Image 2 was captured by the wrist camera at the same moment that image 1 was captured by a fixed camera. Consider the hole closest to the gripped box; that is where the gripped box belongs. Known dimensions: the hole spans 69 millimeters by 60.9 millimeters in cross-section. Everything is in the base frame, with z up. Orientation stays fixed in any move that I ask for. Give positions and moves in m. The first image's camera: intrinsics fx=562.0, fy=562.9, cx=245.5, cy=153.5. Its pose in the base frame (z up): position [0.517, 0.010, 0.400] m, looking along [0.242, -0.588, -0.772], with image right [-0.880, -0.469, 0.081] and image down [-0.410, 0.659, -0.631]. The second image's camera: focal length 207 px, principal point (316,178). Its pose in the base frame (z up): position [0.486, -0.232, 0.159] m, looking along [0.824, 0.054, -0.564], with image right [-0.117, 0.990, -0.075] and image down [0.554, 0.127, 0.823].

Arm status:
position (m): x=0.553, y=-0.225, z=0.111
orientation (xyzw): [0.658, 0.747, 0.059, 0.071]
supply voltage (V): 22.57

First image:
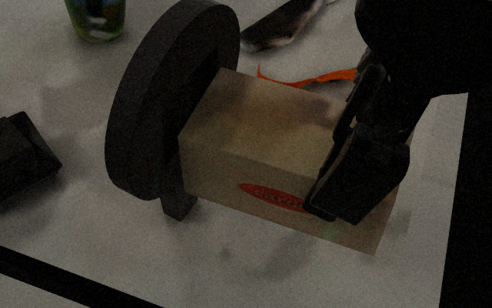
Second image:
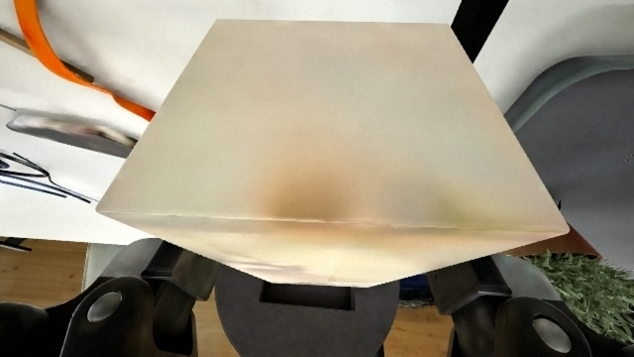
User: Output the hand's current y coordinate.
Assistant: -0.225
